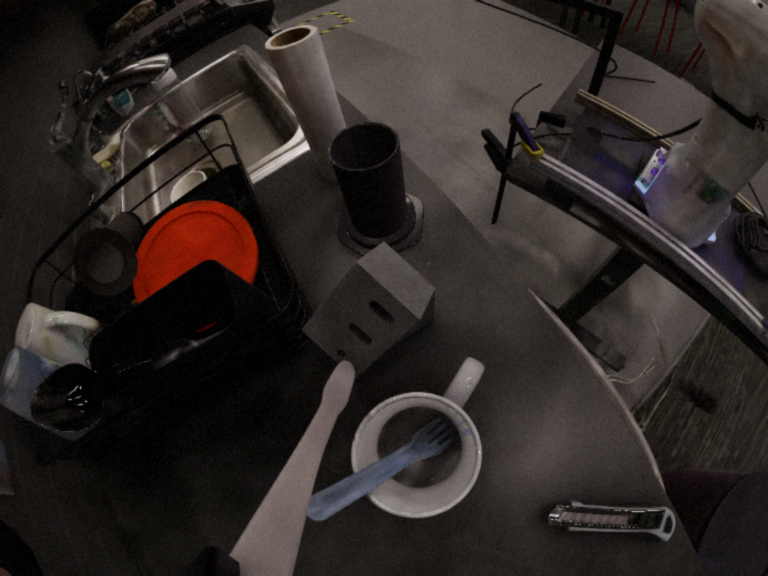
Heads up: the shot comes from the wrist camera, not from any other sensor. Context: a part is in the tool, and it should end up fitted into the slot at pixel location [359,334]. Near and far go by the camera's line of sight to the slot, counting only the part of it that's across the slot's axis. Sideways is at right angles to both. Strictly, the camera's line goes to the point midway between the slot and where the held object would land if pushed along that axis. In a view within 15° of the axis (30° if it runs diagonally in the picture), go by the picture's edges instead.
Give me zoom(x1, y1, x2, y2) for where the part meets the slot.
zoom(290, 290, 420, 420)
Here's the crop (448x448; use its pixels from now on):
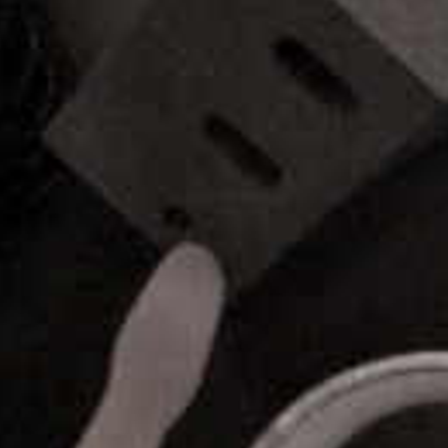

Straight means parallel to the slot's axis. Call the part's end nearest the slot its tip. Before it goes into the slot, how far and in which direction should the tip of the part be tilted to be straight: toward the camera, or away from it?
24° toward the camera

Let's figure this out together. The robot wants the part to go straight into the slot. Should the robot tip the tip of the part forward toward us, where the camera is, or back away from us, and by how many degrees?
Forward toward us, 24 degrees.

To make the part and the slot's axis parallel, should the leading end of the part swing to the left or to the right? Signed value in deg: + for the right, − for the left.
3

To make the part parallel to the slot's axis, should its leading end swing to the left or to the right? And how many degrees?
right, 3 degrees

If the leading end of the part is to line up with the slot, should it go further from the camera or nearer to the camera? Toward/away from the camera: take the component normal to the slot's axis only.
nearer

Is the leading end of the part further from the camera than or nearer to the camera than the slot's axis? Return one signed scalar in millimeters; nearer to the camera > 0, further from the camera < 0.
-17.5

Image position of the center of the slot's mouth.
(240, 152)

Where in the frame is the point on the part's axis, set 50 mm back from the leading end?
(169, 338)

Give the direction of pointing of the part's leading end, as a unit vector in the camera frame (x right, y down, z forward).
[0.02, -0.06, 1.00]

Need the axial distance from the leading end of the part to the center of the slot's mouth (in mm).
11.4 mm

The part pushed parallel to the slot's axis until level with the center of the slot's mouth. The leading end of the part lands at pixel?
(226, 224)
